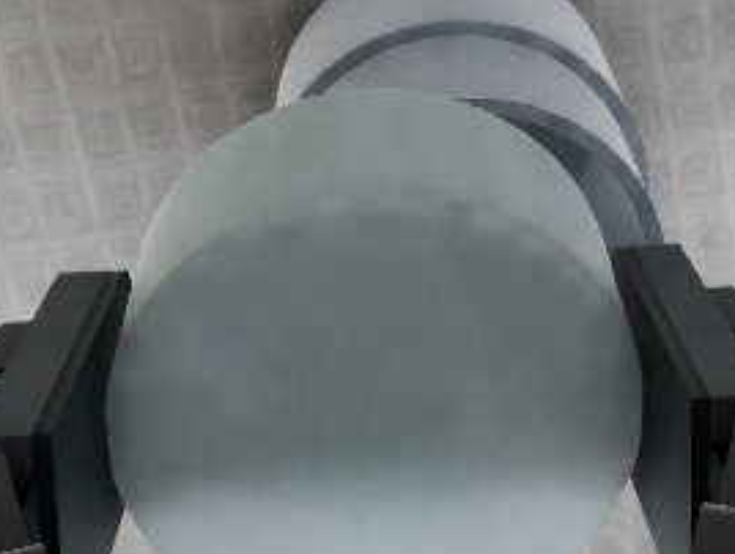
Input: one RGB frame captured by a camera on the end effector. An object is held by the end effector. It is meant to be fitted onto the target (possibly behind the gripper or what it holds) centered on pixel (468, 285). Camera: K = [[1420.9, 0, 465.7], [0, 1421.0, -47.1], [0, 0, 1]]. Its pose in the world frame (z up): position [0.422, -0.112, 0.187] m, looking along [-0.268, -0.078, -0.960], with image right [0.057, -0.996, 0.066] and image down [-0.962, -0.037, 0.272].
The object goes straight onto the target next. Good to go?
No. Swing the object's rear end 5 degrees nearer to the camera, pivoting on its leading end. Shift the object 10 mm to the right and 1 mm further from the camera. Then guide it straight on.
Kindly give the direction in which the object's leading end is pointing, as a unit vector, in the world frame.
[0.08, 0.01, -1.00]
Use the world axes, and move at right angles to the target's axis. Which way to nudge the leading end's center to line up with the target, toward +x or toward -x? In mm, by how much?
0 mm
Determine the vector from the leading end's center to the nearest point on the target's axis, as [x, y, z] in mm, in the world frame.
[0.4, -10.5, 0.0]
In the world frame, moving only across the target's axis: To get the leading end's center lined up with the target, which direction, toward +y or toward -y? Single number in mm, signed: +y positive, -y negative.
-10
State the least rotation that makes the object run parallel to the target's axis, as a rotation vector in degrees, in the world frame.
[-1, 5, 0]
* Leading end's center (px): (375,299)
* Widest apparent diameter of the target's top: 403 px
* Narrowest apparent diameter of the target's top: 353 px
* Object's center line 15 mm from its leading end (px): (377,386)
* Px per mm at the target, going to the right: 8.9
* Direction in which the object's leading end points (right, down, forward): [-0.07, -0.35, 0.93]
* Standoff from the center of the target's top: 3 mm
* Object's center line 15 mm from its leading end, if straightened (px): (375,375)
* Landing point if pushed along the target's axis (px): (374,286)
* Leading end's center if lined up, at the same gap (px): (470,298)
